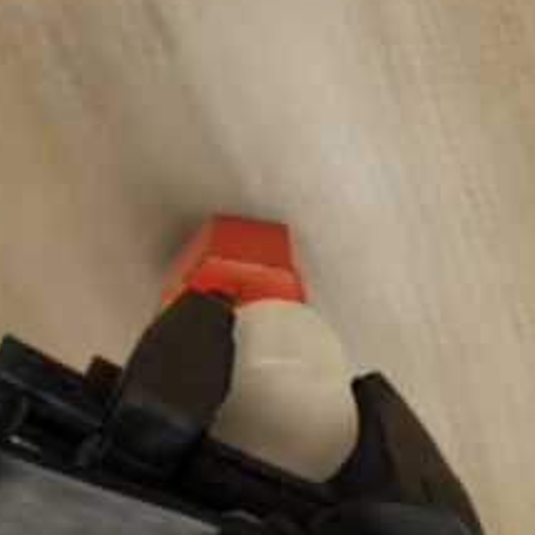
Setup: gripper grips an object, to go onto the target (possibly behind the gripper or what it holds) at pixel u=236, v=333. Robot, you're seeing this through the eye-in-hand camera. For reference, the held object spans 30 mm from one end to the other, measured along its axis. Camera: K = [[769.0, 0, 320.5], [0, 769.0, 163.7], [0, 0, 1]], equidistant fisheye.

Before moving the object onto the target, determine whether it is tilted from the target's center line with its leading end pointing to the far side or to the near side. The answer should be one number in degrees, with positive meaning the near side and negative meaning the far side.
0.5

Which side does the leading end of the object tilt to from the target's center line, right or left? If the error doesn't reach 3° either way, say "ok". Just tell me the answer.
ok

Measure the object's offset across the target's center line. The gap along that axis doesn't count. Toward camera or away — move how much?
3 mm away from the camera.

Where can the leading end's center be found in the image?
(273, 360)

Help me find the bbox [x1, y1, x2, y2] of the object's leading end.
[206, 298, 340, 418]

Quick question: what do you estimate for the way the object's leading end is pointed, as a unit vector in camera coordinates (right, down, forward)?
[-0.09, -0.20, 0.98]

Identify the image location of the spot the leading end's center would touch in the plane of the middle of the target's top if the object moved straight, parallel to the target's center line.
(271, 322)
